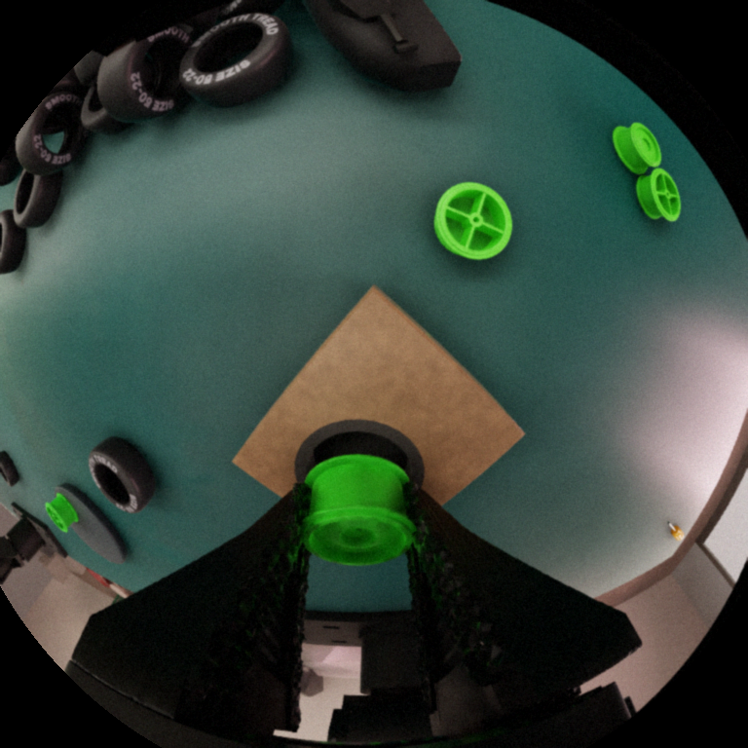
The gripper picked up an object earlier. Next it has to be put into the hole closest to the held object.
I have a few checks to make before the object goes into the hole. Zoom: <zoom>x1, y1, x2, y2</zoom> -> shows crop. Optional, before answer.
<zoom>270, 390, 440, 560</zoom>
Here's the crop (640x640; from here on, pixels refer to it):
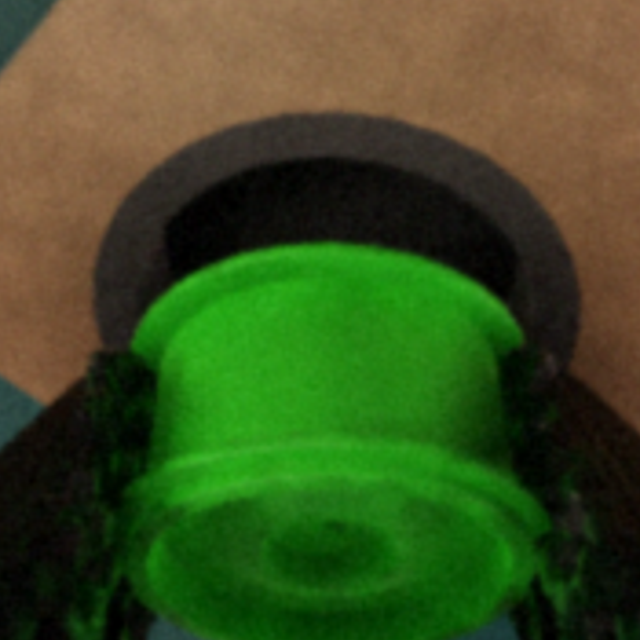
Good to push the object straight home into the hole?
No. Swing the object's back end 4 degrees to the left and 10 degrees toward the viewer, pivoting on its leading end. Shift the object 0.9 mm toward the viewer. Then slide it straight in.
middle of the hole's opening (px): (334, 327)
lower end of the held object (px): (328, 366)
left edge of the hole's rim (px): (136, 306)
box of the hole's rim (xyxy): [137, 156, 533, 465]
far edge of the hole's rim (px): (322, 464)
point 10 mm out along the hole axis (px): (328, 400)
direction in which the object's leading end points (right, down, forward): [-0.05, -0.49, 0.87]
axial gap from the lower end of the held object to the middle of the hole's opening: 4.5 mm
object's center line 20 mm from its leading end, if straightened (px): (314, 536)
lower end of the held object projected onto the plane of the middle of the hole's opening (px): (331, 335)
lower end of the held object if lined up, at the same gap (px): (331, 359)
